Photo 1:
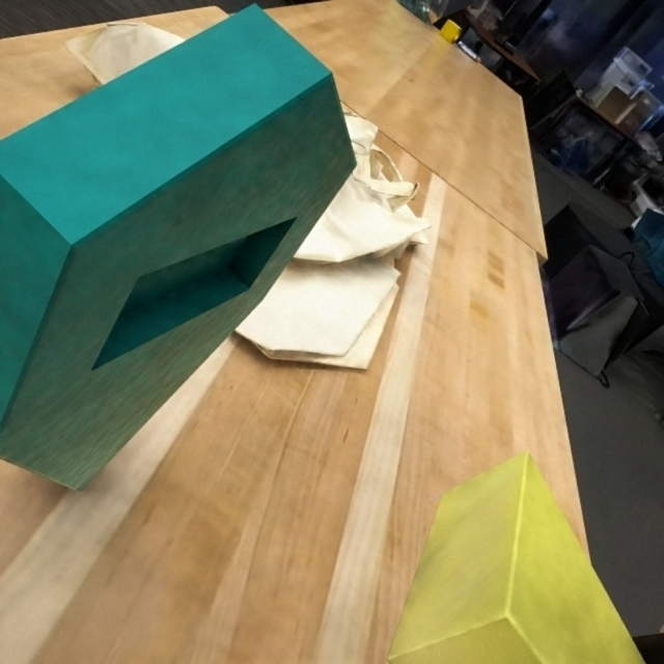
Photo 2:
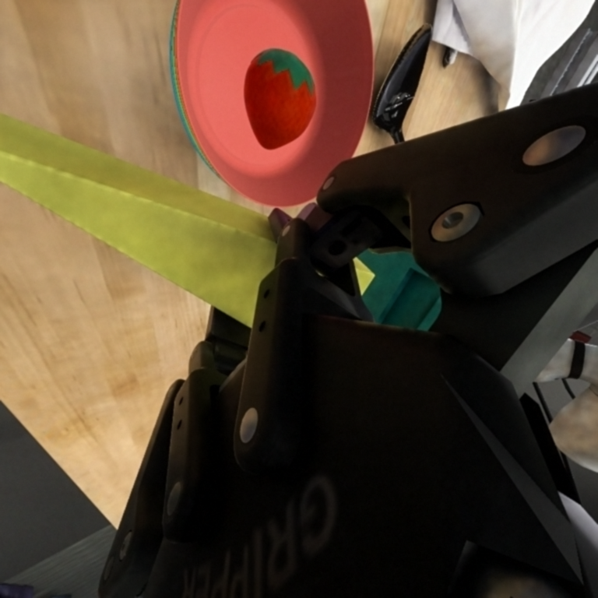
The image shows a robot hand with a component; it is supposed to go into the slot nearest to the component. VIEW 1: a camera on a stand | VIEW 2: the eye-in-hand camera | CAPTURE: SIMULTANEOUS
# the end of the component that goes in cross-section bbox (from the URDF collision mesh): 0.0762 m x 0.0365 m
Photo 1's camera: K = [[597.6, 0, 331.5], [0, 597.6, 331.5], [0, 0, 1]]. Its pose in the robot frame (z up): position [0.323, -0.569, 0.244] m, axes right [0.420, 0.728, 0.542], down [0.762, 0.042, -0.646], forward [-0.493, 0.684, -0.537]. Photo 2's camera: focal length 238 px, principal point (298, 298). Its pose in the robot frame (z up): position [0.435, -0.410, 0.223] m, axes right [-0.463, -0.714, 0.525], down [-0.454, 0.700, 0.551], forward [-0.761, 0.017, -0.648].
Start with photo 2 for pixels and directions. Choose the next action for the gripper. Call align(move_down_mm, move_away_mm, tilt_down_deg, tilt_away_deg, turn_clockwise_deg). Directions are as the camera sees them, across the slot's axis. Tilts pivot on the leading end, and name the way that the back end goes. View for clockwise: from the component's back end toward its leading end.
align(0.1, -0.3, 4, -10, -7)

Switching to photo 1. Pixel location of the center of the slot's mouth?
(206, 284)

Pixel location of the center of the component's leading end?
(466, 539)

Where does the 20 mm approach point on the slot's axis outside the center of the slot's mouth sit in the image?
(251, 329)

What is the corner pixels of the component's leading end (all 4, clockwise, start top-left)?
(441, 493), (527, 449), (507, 614), (384, 659)

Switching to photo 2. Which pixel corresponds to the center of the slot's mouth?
(404, 311)

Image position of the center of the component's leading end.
(329, 307)

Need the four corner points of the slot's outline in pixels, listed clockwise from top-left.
(410, 267), (446, 286), (398, 354), (370, 331)

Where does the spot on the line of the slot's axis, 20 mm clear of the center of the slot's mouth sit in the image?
(394, 310)

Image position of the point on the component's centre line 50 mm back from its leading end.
(260, 297)

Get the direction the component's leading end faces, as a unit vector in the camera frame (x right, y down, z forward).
[0.85, 0.14, 0.51]

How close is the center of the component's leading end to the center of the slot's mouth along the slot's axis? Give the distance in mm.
109.3 mm

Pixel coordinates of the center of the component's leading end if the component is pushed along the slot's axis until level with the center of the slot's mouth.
(404, 311)

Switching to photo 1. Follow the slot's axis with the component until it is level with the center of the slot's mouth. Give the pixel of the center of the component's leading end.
(205, 285)
